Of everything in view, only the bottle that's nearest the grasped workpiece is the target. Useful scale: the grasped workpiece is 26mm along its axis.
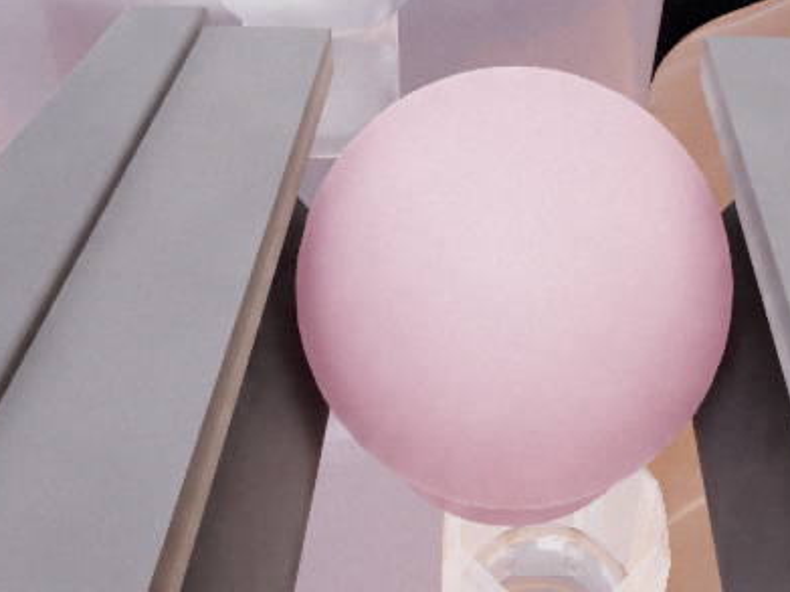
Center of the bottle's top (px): (557, 511)
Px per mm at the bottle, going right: 12.7
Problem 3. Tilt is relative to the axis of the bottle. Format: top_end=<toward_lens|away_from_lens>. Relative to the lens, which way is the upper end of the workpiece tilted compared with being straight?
top_end=toward_lens
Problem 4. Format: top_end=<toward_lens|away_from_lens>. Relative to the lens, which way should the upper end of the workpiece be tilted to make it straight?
top_end=away_from_lens
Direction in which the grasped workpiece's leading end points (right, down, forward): [-0.03, 0.68, 0.73]
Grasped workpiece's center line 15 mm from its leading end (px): (515, 261)
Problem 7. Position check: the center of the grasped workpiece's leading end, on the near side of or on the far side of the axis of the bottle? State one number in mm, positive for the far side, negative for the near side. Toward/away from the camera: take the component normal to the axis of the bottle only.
-2.1
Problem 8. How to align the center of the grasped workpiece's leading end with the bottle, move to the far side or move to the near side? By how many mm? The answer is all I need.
2.1 mm to the far side
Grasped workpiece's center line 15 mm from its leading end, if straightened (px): (519, 218)
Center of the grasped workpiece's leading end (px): (510, 386)
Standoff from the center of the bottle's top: 16.4 mm
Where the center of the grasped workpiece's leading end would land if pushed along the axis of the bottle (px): (503, 530)
